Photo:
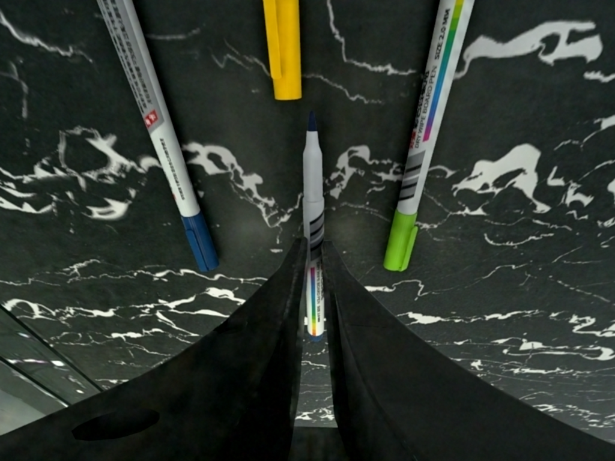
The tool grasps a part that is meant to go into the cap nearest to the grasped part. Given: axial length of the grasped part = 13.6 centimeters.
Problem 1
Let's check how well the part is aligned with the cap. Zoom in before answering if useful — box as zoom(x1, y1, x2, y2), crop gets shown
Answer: zoom(230, 60, 370, 200)
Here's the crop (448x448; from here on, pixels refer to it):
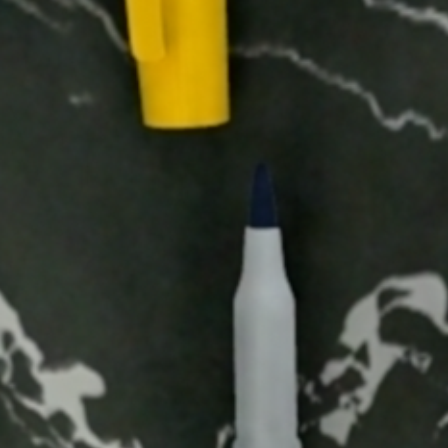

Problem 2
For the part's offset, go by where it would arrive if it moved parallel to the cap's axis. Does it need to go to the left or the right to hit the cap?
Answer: left

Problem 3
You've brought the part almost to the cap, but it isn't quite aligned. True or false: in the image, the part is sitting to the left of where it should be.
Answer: False

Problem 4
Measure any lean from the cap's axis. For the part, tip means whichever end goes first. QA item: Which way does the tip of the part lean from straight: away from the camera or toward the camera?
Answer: The tip leans 6° away from the camera.

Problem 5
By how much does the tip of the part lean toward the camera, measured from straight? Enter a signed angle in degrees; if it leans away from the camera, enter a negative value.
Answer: -6°

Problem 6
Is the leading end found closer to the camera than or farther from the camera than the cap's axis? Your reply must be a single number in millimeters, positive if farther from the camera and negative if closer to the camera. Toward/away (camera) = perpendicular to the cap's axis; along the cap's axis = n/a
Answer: -9.5

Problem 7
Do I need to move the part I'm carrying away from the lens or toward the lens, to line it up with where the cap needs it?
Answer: I need to move it away from the lens.

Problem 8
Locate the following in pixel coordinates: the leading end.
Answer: (261, 162)

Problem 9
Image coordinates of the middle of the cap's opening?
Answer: (186, 121)

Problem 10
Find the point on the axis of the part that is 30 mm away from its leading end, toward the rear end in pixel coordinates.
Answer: (265, 397)

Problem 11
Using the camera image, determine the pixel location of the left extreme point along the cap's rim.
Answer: (150, 123)

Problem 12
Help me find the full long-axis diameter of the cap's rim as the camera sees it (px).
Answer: 72 px

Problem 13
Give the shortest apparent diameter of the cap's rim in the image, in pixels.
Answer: 10 px

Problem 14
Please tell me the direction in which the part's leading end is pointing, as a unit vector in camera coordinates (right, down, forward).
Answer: [-0.03, -0.87, -0.50]

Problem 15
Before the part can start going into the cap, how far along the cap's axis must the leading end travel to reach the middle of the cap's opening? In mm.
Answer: 3.6 mm

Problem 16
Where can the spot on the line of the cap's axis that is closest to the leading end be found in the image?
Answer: (188, 152)

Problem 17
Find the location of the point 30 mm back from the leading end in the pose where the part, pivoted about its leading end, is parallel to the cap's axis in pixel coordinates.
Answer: (266, 389)

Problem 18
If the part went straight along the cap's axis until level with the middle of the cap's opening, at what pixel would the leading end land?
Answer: (260, 128)
